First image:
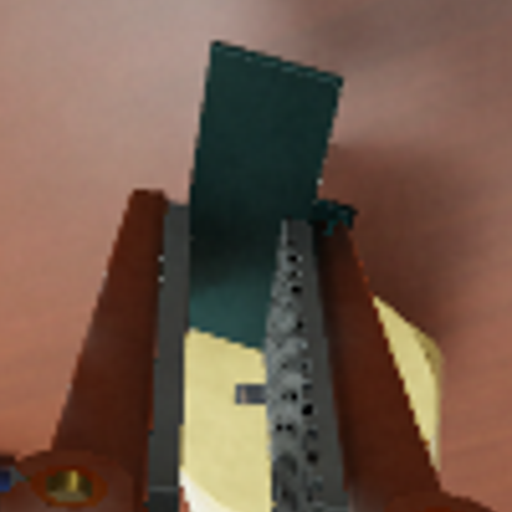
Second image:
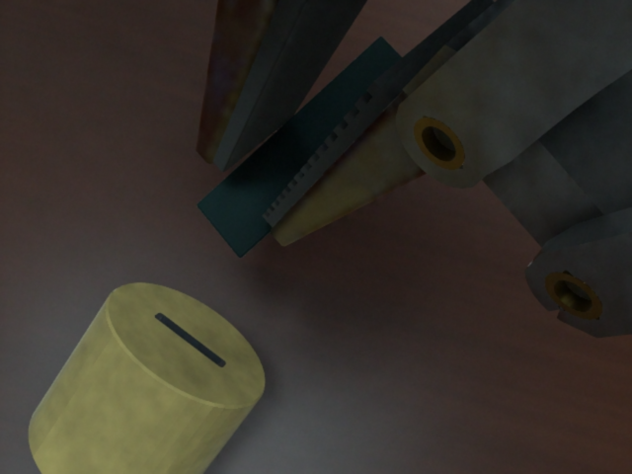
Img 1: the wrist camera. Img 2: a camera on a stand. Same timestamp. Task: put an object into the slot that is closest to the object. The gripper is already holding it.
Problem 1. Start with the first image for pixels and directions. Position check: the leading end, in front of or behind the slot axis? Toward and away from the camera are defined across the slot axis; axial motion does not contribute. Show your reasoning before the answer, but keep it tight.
The first image: leading end at [223, 337], slot at [297, 396]
The second image: leading end at [218, 231], slot at [190, 339]
Let g be the gap along the axis, d the offset away from the first image's camera, and s the offset to the right in the first image
s ≈ -8.7 mm
In the first image it looks 9.5 mm out along the axis: 0.43 g + 0.9 d + 0.04 s = 9.5
In the second image it looks 22.0 mm out along the axis: 0.89 g + 0.46 d + 0.07 s = 22.0
Solving: g = 26.2 mm, d = -1.6 mm
So: in front
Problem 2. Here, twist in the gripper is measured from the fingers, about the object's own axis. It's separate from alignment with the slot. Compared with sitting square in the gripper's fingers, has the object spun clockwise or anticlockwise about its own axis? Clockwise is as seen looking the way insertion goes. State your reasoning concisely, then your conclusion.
Across its leading end, its midline runs from [170, 320] to [278, 354]
Square in the fingers, that would run from [167, 330] to [280, 343]
So it's rolled about 14° clockwise
So: clockwise
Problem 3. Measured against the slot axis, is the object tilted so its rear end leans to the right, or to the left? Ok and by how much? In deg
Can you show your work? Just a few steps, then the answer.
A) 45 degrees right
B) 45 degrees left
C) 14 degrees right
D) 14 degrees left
Leading end at [223, 337]
50 mm back along its center line: [273, 82]
If it were straight, that would be at [173, 131]
The difference has a component of 107.6 px to the right
At about 8.9 px/mm, that's 107.6 / 8.9 = 12.1 mm
Its rear end leans asin(12.1 / 50) = 14° that way, so its leading end points to the left
So: C
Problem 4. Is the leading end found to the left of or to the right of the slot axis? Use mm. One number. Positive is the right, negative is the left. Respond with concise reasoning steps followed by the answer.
Leading end at [223, 337], slot at [297, 396]
Gap along the axis ≈ 26.2 mm
Pushed straight in, it lands at [243, 415]
Its miss has a component of 57.4 px to the left
Scale that way ≈ 6.6 px/mm
Offset = 57.4 / 6.6 = 8.7 mm
So: -8.7
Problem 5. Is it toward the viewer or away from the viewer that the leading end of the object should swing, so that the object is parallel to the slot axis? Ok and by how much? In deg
away, 6 degrees
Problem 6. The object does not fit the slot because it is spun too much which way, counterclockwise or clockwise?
clockwise
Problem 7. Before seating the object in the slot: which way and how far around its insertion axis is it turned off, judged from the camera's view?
clockwise 11°
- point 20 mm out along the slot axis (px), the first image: [287, 336]
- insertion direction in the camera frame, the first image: [0.15, 0.55, 0.82]
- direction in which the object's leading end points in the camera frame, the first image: [-0.08, 0.67, 0.74]
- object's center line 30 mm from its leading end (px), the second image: [321, 137]
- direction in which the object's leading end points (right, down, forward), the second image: [-0.74, 0.66, 0.09]
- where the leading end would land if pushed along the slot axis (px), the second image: [156, 323]
